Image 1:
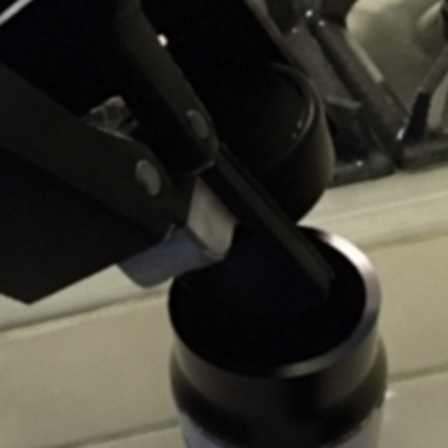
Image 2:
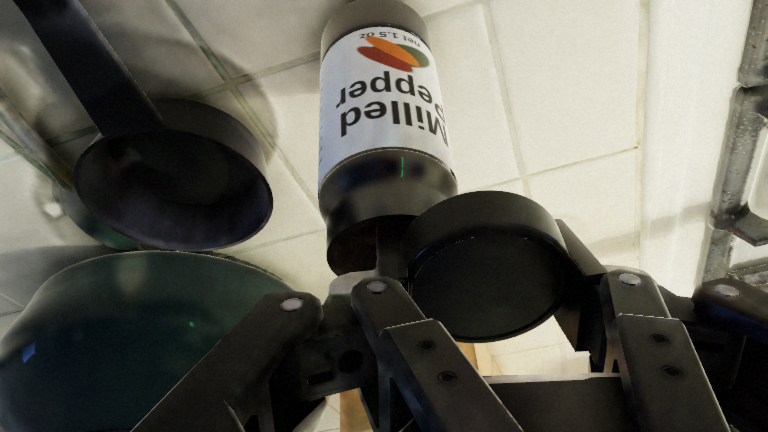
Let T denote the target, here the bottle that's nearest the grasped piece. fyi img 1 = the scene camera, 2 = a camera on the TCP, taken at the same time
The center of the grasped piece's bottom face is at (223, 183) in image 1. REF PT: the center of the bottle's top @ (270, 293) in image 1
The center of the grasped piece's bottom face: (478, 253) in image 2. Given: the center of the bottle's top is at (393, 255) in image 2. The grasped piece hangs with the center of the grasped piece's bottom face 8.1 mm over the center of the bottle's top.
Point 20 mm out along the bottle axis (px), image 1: (266, 214)
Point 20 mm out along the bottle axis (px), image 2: (398, 315)
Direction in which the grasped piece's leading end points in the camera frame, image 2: [-0.03, -0.64, 0.77]
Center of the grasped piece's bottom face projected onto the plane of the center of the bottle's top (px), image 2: (473, 230)
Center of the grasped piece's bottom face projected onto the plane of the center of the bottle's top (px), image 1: (226, 213)

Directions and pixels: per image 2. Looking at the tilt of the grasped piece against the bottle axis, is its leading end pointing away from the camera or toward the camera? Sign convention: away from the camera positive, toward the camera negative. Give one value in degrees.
12.1

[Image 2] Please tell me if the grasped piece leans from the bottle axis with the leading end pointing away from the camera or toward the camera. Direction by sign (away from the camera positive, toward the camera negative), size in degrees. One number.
12.1

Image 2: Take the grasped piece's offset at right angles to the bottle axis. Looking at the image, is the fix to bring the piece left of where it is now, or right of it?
The fix is to bring it left.

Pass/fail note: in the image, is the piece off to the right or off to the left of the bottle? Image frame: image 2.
Off to the right

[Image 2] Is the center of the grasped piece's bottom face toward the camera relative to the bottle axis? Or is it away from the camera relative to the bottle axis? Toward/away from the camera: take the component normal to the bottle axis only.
Toward

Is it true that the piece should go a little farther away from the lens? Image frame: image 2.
Yes

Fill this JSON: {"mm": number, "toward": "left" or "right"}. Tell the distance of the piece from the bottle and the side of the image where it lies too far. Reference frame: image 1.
{"mm": 7.3, "toward": "left"}

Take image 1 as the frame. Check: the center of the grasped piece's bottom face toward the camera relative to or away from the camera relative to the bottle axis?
Away
